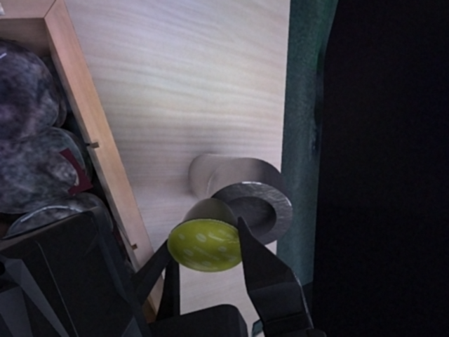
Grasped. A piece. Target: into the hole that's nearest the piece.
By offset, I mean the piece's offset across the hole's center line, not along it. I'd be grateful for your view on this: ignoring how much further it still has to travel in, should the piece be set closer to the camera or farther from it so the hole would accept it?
farther
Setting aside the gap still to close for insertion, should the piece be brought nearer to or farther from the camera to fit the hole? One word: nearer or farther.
farther
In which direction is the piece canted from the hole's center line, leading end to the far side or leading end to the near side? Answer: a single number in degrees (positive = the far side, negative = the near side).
-1
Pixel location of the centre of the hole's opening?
(247, 218)
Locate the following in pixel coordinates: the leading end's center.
(211, 211)
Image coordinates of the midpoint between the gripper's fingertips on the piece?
(206, 233)
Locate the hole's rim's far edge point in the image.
(246, 238)
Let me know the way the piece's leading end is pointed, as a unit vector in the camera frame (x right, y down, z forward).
[0.03, -0.55, 0.84]
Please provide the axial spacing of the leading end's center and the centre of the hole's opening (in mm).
0.3 mm
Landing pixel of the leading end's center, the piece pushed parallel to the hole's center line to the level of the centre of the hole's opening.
(211, 211)
